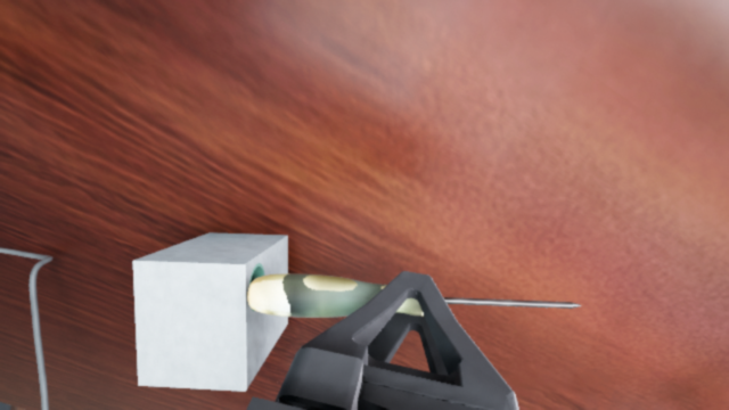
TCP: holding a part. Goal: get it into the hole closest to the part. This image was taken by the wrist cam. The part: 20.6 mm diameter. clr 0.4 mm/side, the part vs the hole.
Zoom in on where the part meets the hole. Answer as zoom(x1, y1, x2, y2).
zoom(180, 150, 440, 410)
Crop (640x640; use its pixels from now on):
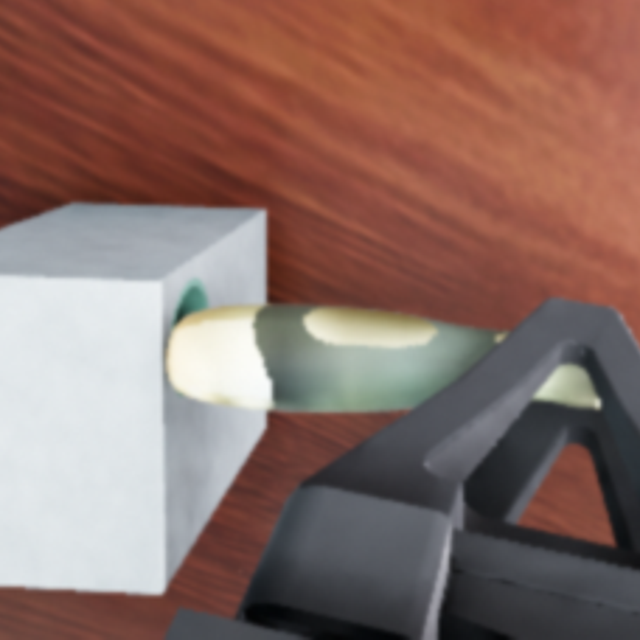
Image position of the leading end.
(172, 352)
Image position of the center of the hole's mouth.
(190, 336)
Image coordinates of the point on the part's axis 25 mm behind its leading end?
(297, 356)
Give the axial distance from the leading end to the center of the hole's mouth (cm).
0.1
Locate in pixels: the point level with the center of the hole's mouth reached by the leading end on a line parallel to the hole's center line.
(167, 352)
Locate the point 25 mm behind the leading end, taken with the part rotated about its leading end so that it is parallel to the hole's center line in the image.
(297, 357)
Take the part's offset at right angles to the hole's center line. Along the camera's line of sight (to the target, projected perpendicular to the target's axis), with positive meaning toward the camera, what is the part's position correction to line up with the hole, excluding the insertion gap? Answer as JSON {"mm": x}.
{"mm": -13}
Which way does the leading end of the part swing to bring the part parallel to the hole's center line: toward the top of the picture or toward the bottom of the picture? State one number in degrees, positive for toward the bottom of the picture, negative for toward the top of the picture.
0
